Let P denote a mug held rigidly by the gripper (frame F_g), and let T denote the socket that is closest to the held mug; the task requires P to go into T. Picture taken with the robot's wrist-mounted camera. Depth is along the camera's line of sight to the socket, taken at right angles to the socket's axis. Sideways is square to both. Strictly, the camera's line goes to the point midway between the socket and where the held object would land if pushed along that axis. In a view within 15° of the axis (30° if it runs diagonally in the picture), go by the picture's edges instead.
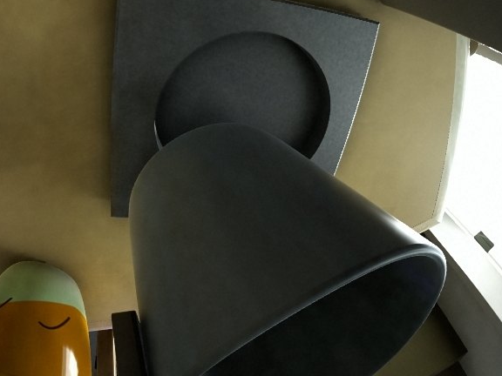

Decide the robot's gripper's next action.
Tilt the mug's back end 10.3 deg left, pivoting on its leading end. Shift the mug 26.9 mm right and 21.1 mm towards the camera. Then push it straight in.
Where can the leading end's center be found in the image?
(216,204)
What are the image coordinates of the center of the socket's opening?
(247,122)
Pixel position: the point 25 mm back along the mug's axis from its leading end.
(237,238)
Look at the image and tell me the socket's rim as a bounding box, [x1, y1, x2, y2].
[154, 31, 330, 196]
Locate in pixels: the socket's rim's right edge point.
(329,88)
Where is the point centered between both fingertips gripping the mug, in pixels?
(150,326)
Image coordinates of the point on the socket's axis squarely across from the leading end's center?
(260,144)
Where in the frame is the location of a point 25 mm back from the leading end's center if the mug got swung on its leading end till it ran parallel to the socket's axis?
(227,243)
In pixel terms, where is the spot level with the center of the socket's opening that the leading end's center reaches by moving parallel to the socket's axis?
(209,178)
